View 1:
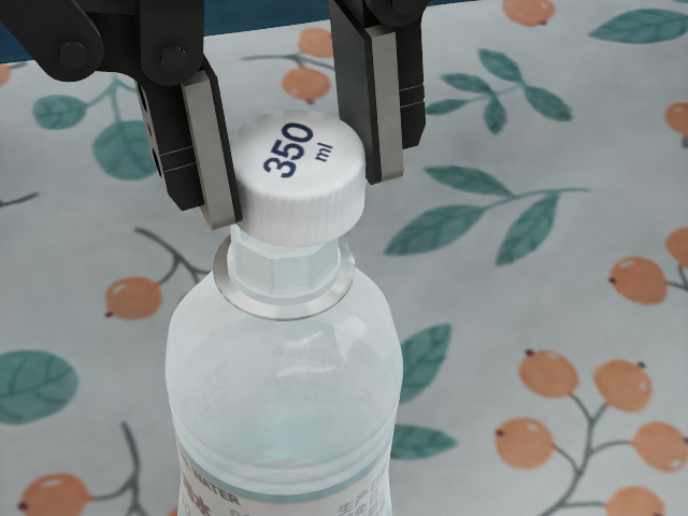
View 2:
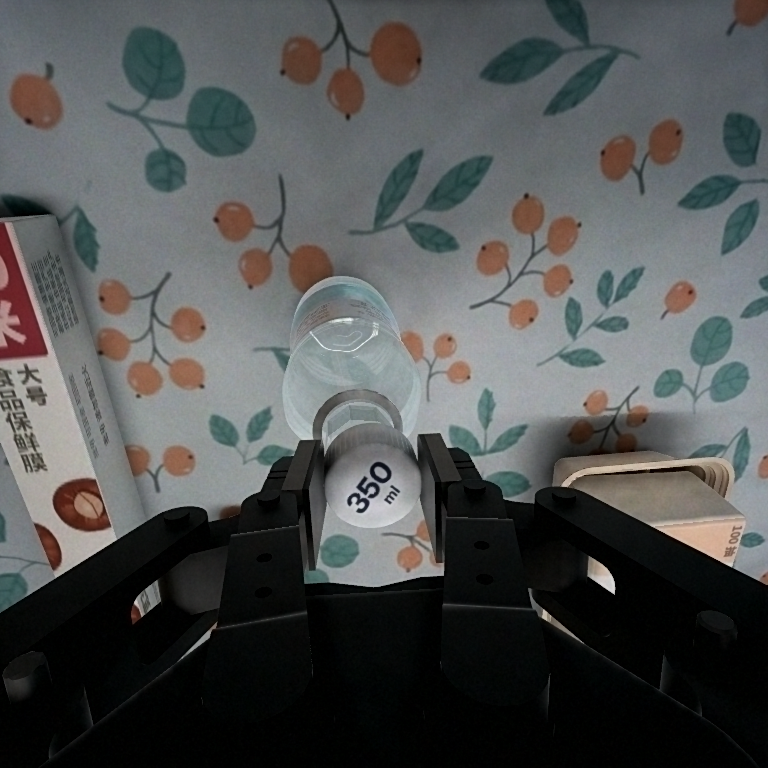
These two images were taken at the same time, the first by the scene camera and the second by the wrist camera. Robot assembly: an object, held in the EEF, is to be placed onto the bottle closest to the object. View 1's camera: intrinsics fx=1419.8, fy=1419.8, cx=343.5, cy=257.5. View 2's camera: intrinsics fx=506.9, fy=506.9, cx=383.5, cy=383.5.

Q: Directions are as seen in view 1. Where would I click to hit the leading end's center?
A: (296, 201)

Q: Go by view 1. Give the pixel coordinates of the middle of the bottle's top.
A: (283, 220)

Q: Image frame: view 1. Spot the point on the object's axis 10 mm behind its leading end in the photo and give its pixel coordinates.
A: (295, 165)

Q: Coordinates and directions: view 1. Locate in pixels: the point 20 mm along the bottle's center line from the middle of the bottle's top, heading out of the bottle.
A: (283, 152)

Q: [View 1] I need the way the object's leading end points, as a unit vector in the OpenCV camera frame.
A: [-0.01, 0.72, 0.69]

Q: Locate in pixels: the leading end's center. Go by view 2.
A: (369, 464)

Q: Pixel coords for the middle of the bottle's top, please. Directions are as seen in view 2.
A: (360, 451)

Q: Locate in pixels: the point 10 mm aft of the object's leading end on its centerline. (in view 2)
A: (372, 480)

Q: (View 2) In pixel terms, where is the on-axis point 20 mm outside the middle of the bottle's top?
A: (365, 485)

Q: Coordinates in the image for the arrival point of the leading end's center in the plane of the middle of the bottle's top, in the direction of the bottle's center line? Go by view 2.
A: (368, 454)

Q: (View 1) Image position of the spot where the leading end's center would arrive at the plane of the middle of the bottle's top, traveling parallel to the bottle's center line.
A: (296, 222)

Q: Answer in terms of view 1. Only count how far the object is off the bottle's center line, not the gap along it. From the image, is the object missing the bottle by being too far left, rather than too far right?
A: No

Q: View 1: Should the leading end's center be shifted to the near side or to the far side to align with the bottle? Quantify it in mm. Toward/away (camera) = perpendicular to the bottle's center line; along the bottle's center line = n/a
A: 0.5 mm to the far side

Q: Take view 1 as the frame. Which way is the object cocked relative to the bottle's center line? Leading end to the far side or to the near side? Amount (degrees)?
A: 1.8 degrees to the near side

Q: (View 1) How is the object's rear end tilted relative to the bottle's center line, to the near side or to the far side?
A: Far side

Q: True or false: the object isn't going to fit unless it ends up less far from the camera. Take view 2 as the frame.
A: True

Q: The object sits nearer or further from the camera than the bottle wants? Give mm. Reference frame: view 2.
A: Further, 1.5 mm.
